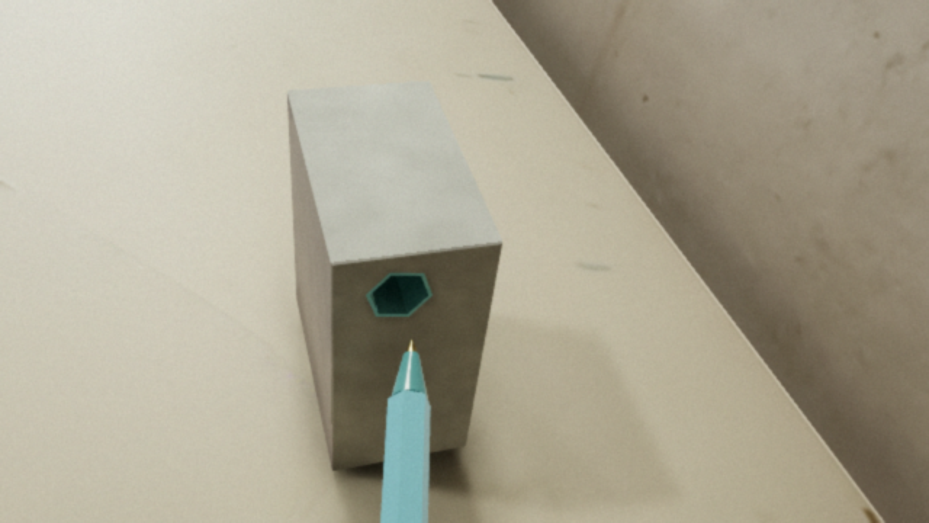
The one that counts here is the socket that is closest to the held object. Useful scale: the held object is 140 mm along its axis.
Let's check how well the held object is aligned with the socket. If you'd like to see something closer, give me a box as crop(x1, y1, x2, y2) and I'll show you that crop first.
crop(320, 200, 620, 500)
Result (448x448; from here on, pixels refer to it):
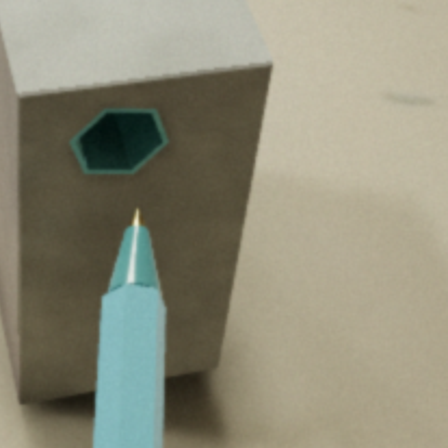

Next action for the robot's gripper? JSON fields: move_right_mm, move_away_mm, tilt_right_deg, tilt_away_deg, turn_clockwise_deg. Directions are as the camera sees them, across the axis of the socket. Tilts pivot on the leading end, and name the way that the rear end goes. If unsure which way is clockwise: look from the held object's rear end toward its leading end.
{"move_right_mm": 0.5, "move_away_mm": 5.0, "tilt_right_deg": 16, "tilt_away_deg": 1, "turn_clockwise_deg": 0}
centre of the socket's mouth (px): (119, 141)
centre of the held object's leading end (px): (137, 210)
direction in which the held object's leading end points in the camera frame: [-0.01, -0.74, 0.68]
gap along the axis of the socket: 16.5 mm
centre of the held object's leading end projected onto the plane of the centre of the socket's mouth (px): (109, 119)
